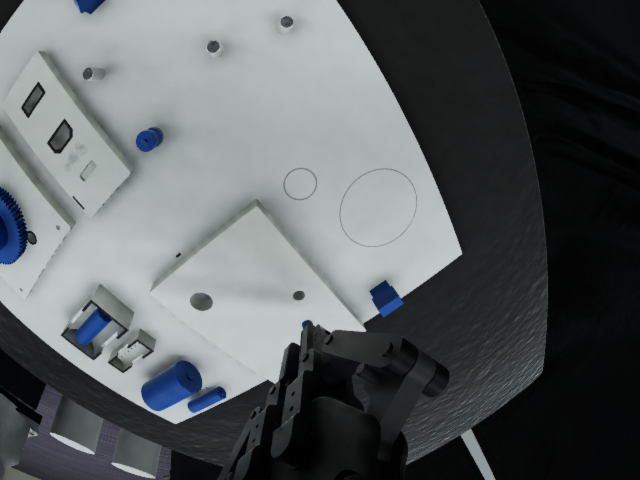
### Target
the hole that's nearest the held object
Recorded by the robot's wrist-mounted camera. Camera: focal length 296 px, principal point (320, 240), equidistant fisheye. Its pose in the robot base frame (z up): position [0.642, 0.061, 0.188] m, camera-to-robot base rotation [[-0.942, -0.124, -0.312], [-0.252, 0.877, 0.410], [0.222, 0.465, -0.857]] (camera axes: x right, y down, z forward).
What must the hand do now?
Move the held object 10.0 mm towards the camera. Then slide it straight in.

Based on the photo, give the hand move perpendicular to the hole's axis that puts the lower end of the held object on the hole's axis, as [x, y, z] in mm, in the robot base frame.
[4.3, -9.0, 0.0]

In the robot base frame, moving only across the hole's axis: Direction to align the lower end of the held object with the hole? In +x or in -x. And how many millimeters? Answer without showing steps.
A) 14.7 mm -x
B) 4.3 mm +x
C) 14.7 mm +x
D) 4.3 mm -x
B

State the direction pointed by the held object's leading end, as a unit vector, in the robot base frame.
[0.01, -0.01, -1.00]

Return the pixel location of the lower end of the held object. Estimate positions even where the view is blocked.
(307, 323)

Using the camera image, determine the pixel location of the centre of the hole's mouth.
(299, 295)

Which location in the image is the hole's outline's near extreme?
(297, 291)

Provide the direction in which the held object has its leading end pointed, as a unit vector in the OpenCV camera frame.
[-0.23, -0.47, 0.85]

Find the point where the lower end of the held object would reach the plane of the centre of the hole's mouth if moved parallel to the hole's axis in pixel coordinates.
(302, 305)
